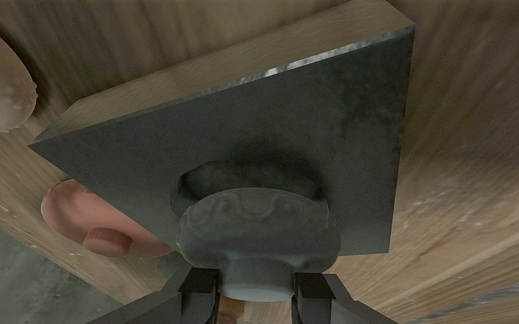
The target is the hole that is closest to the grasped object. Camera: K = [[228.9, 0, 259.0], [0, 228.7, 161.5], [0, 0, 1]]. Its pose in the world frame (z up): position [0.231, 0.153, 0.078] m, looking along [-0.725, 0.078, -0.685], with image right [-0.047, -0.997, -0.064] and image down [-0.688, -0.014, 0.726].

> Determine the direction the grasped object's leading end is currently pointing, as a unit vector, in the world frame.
[0.07, 0.01, -1.00]

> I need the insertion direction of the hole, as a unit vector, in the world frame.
[0.00, 0.00, -1.00]

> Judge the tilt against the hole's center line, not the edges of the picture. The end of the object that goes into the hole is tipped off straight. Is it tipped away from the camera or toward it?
toward

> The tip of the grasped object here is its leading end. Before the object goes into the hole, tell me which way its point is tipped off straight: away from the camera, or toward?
Toward

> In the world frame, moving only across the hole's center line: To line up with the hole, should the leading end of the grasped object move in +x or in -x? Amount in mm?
1.1 mm +x

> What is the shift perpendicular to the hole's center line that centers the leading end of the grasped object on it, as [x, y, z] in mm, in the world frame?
[1.1, 5.0, 0.0]

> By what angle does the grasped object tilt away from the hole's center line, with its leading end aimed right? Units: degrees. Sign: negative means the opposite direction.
-1

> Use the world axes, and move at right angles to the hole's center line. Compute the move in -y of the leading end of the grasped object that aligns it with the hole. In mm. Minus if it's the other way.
-5.0
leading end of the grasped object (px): (259, 221)
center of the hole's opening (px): (248, 213)
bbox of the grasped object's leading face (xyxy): [192, 184, 328, 245]
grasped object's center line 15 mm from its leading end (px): (257, 259)
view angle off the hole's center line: 60 deg
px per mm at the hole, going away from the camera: 1.2
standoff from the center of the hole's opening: 3.2 mm
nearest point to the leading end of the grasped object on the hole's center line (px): (247, 220)
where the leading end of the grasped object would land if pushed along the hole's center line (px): (260, 214)
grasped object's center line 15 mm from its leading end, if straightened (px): (257, 258)
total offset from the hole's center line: 5.1 mm
